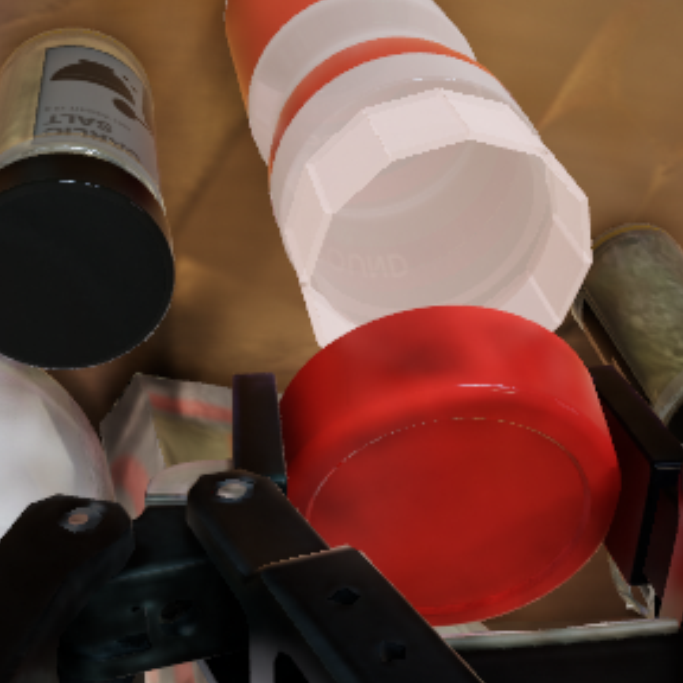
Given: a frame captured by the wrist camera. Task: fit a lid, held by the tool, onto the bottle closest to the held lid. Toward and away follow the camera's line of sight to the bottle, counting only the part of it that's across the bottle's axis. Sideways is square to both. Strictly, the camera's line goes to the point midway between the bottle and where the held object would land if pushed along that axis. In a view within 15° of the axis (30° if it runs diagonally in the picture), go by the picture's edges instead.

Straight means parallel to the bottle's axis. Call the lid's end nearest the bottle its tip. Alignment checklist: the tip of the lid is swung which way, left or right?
right
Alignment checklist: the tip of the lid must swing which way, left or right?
left
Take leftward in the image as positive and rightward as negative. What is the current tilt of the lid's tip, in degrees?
-8°
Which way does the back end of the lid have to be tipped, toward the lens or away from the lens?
Away from the lens
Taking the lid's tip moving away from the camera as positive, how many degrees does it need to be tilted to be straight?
-4°
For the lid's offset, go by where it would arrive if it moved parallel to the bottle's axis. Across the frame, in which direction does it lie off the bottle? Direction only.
left
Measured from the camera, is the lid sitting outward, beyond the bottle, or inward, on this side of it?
Outward
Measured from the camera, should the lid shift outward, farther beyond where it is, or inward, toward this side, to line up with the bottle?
Inward
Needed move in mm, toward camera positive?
22.9 mm
